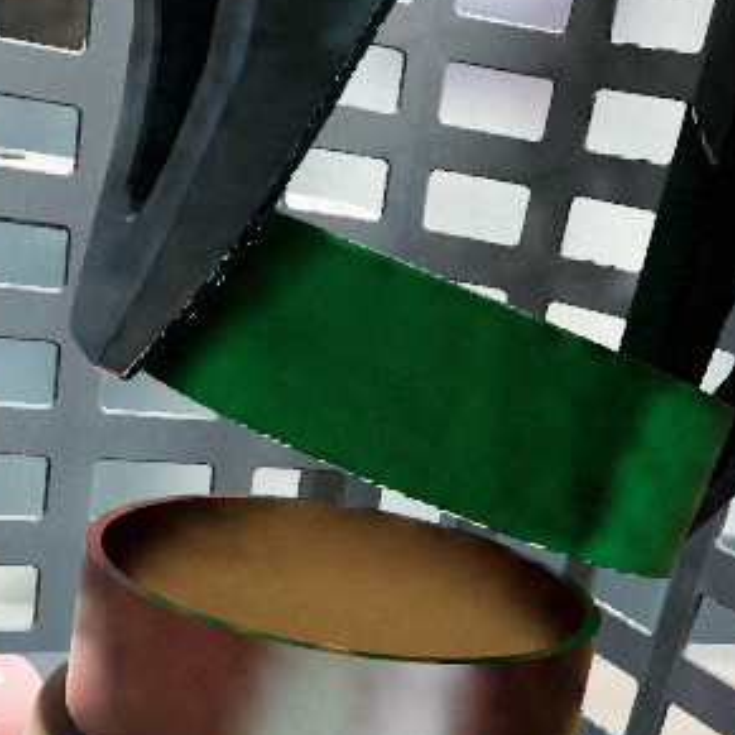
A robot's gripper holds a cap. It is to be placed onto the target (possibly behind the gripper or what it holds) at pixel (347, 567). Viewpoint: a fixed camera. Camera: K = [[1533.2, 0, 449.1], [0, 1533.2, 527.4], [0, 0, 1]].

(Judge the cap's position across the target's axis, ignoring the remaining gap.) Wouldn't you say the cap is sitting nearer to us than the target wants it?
No
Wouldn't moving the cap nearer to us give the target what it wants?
Yes
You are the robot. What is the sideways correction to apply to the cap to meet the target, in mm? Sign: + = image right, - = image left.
-4 mm
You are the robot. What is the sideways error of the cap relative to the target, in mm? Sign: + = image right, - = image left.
+4 mm
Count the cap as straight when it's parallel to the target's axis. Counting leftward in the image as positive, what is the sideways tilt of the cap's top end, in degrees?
-12°
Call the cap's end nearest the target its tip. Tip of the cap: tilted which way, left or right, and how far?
12° to the left
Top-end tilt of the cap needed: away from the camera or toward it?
The top end needs tilting 7° toward the camera.
